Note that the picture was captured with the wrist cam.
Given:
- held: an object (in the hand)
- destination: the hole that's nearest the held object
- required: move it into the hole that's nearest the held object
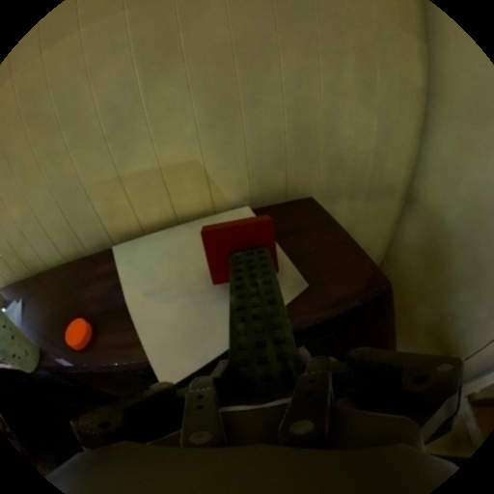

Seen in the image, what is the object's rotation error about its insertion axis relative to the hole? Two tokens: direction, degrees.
anticlockwise 3
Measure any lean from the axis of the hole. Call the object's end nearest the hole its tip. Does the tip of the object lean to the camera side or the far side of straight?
It leans to the camera side, by 11°.
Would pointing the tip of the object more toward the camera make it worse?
Yes
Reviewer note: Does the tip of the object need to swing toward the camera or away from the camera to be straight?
The tip needs to swing 11° away from the camera.
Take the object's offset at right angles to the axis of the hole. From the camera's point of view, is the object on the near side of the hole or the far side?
The near side.
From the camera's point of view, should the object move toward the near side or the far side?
Toward the far side.
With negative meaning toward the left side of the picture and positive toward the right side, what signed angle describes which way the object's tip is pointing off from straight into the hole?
+6°
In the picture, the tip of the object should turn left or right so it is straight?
left
